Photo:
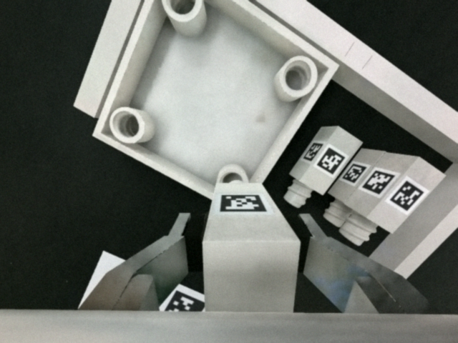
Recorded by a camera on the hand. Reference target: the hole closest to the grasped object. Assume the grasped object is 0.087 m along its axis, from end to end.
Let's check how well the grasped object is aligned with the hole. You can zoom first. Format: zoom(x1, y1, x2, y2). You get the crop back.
zoom(180, 140, 290, 250)
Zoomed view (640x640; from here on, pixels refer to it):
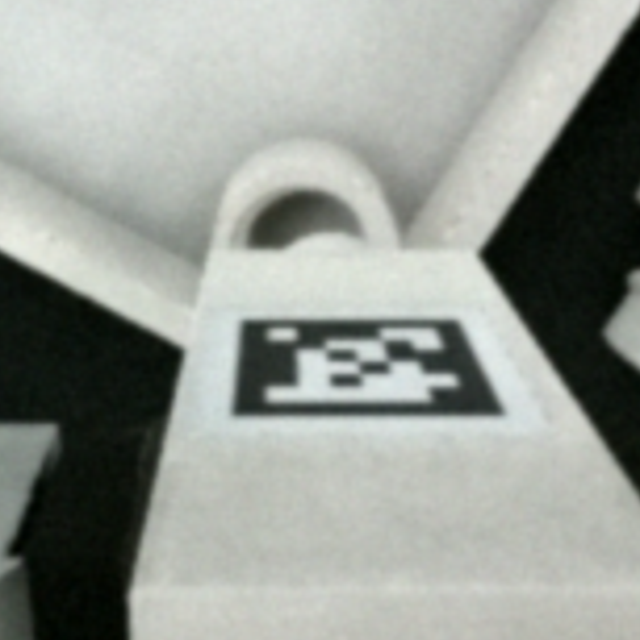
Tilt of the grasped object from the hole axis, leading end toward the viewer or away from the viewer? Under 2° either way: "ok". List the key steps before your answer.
Leading end at [329, 299]
50 mm back along its center line: [357, 481]
If it were straight, that would be at [352, 485]
The difference has a component of 2.9 px toward the viewer
At about 9.81 px/mm, that's 2.9 / 9.81 = 0.3 mm
Its back end leans asin(0.3 / 50) = 0° that way
Final answer: ok
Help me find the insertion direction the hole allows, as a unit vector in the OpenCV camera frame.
[0.00, -0.23, 0.97]
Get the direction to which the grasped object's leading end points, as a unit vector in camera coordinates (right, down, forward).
[-0.01, -0.22, 0.98]
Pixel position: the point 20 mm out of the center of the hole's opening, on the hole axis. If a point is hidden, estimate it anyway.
[302, 292]
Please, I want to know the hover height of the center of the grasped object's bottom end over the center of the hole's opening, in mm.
28.8
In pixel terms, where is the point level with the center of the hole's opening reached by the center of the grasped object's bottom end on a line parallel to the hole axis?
[322, 240]
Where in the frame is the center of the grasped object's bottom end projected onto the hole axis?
[303, 313]
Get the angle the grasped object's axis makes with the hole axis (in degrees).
1
